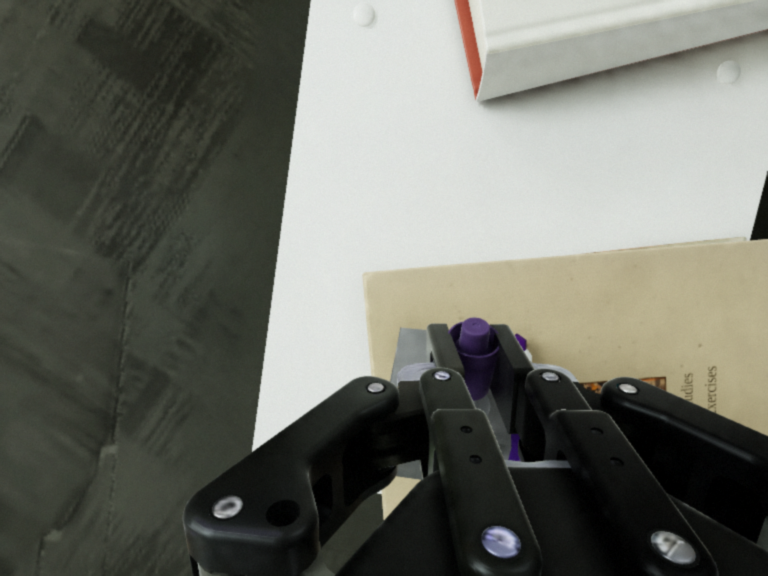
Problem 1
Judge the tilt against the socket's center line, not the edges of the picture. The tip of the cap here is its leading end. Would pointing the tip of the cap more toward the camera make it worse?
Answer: Yes
